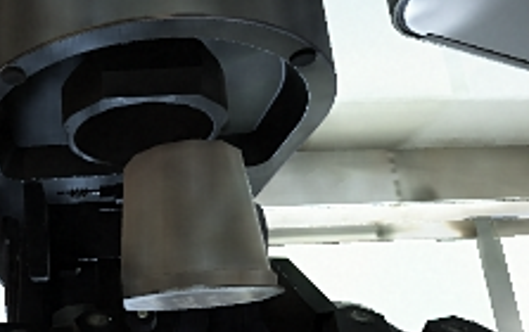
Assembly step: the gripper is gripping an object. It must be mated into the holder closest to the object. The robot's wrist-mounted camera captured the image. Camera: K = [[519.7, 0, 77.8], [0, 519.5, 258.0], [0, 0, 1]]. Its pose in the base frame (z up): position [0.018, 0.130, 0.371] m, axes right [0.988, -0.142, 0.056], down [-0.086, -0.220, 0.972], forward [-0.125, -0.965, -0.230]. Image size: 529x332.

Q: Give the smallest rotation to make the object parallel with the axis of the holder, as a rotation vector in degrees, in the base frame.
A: [-2, 0, 0]

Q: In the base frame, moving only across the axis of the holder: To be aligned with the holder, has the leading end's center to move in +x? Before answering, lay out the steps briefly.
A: Move right ≈ -11.7 mm, along [1.00, 0.05, 0.00]
Move away from the camera ≈ 3.4 mm, along [0.05, -1.00, 0.00]
x: -11.7 × 1.0 + 3.4 × 0.05 = -11.5 mm
Answer: No

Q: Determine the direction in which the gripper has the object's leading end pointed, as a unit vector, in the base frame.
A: [0.00, 0.03, -1.00]

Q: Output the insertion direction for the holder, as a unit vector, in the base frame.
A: [0.00, 0.00, -1.00]

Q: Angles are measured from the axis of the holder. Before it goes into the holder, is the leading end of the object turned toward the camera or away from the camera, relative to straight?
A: toward

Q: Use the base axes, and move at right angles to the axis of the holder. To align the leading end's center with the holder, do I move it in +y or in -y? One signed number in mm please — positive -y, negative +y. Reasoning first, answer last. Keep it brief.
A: Move right ≈ -11.7 mm, along [1.00, 0.05, 0.00]
Move away from the camera ≈ 3.4 mm, along [0.05, -1.00, 0.00]
y: -11.7 × 0.05 + 3.4 × -1.0 = -4.0 mm
Answer: 4.0

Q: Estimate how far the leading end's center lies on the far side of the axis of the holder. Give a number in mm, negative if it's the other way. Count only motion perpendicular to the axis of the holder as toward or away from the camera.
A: -3.4

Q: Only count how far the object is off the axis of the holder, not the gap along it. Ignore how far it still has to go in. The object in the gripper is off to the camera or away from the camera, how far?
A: To the camera, 3.4 mm.

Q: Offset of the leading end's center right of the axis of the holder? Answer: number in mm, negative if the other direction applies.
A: 11.7

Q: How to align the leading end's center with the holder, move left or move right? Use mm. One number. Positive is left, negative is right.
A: 11.7
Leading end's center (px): (181, 162)
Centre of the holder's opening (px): (142, 135)
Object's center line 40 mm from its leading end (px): (195, 286)
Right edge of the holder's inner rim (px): (213, 125)
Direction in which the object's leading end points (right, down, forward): [-0.06, -0.98, 0.20]
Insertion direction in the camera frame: [-0.06, -0.97, 0.23]
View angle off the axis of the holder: 64°
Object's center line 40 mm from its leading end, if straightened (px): (195, 285)
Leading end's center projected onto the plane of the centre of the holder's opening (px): (177, 125)
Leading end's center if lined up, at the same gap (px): (145, 171)
